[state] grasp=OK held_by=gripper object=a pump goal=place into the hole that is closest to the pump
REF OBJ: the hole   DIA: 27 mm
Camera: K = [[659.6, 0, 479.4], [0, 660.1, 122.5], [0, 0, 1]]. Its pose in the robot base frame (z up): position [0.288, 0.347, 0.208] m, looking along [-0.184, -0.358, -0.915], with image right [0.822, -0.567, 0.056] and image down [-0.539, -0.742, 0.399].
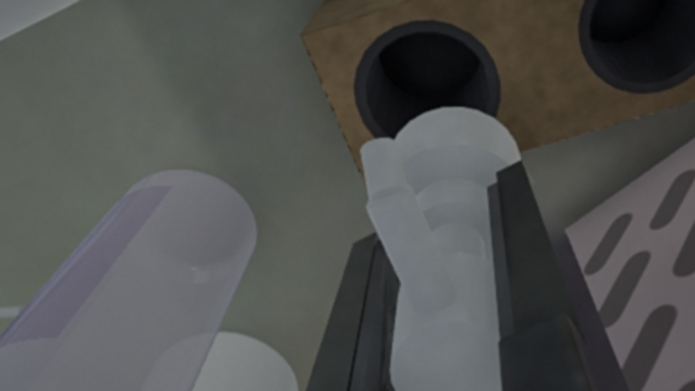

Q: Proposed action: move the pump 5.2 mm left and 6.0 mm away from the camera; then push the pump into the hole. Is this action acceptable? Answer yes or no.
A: No. That move goes the wrong way. Shift the pump 5.2 mm left and 6.0 mm towards the camera. Then push it straight in.
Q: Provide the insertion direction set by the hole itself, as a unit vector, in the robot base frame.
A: [0.00, 0.00, -1.00]
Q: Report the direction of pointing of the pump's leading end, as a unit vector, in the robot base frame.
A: [0.02, -0.02, -1.00]
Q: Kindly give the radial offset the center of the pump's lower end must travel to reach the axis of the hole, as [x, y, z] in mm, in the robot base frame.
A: [-0.7, 8.0, 0.0]
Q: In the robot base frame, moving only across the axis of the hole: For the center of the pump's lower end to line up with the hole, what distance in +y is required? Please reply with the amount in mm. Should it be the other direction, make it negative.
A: 8.0
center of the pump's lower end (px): [454, 167]
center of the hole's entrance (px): [428, 92]
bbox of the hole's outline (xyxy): [365, 31, 489, 149]
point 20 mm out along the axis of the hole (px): [426, 130]
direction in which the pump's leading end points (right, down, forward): [-0.03, -0.39, 0.92]
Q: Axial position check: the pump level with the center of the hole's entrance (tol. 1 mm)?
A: no
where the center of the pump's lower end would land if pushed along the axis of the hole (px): [452, 118]
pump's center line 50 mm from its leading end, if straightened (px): [463, 361]
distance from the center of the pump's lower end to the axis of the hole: 8.0 mm
